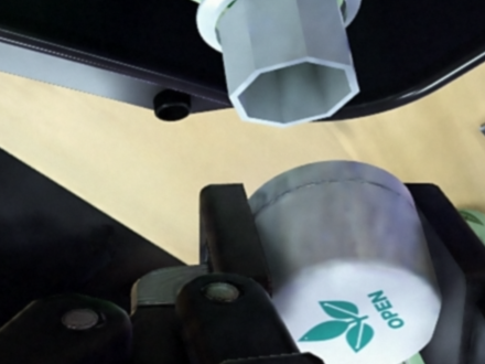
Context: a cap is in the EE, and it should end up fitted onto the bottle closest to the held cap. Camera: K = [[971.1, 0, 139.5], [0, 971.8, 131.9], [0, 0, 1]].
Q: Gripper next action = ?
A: Tilt the cap's back end 19° further from the camera, pivoting on its leading end. Move the cap 5 mm further from the camera. Then guide it straight on.
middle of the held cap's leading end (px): [324, 223]
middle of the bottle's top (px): [294, 94]
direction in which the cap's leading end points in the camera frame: [-0.01, -0.66, 0.75]
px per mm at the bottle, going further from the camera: 2.7
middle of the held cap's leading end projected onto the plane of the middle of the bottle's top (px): [296, 79]
